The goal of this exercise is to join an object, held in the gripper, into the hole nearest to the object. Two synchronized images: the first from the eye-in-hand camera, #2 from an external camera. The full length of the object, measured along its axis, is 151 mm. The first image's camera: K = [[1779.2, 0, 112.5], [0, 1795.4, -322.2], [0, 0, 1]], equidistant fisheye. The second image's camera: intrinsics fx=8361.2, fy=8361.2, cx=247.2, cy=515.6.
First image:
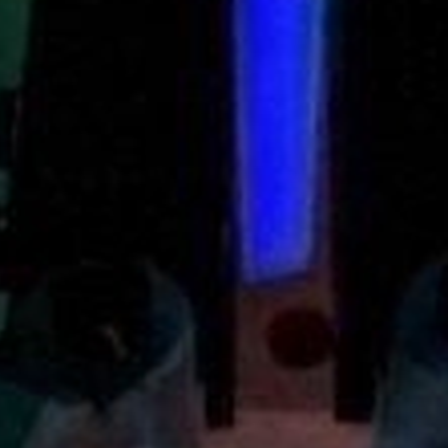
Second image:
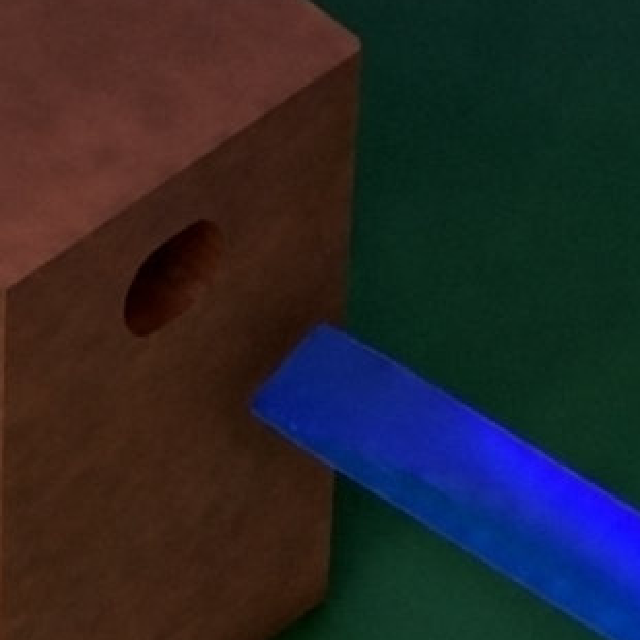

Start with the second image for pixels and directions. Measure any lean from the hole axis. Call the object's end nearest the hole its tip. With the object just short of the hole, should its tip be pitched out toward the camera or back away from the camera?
Back away from the camera
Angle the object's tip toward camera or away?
away
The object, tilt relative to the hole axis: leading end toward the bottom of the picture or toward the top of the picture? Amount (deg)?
down, 6°
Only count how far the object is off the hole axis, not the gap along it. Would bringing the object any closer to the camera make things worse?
No
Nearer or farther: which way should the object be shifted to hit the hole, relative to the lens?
Nearer
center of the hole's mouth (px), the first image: (301, 337)
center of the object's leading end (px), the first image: (276, 273)
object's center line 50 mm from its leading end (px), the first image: (277, 96)
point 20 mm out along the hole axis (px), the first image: (321, 281)
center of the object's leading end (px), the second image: (284, 365)
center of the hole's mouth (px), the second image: (173, 278)
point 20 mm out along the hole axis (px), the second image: (379, 439)
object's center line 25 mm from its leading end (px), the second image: (571, 542)
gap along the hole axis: 6.9 mm
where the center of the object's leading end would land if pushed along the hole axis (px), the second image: (214, 310)
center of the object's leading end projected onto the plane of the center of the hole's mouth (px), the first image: (270, 293)
